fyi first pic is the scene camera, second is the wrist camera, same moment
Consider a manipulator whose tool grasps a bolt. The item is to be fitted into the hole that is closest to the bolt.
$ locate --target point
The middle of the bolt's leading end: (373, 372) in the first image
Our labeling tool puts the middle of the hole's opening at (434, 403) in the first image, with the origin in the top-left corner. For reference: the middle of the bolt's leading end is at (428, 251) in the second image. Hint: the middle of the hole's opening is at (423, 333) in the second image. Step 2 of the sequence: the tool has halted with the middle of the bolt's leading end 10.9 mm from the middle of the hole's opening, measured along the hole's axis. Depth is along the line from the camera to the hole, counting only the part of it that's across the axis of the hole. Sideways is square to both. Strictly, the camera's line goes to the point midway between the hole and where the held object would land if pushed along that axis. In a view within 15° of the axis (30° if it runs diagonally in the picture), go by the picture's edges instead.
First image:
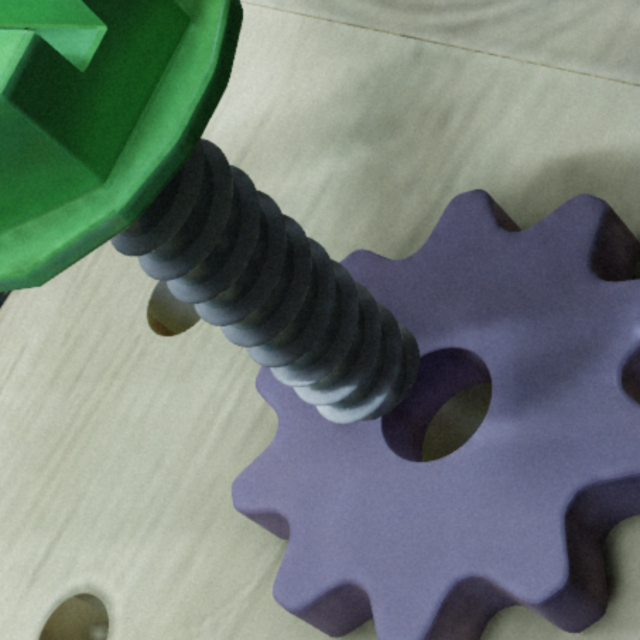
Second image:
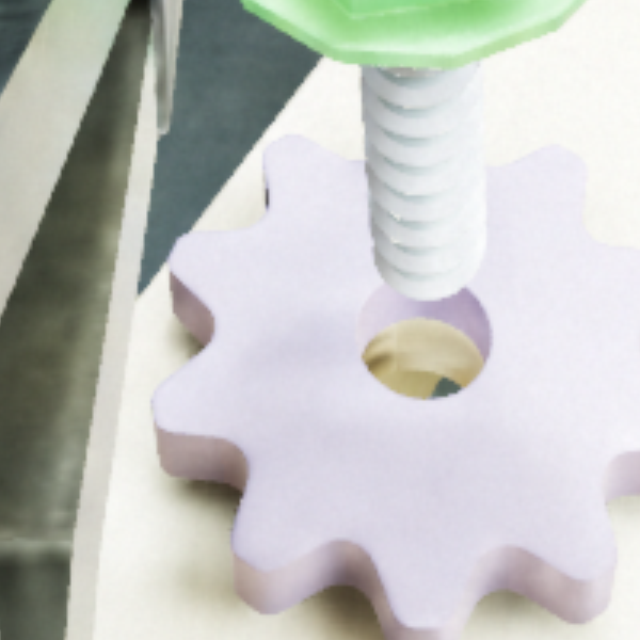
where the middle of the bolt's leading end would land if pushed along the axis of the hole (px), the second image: (426, 316)
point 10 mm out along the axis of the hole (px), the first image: (383, 360)
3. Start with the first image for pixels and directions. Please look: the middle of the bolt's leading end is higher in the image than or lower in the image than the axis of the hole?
lower
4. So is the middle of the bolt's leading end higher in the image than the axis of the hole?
no
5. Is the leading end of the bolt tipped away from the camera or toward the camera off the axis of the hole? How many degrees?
away, 2.2°
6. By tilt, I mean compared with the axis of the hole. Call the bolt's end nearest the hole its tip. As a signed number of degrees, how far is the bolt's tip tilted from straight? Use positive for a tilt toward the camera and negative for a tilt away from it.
-2.2°
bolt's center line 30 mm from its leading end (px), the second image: (420, 46)
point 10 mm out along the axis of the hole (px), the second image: (425, 274)
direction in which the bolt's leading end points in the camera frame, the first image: [0.58, 0.41, 0.70]
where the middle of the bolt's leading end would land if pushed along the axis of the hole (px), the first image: (430, 419)
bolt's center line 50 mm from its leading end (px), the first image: (37, 74)
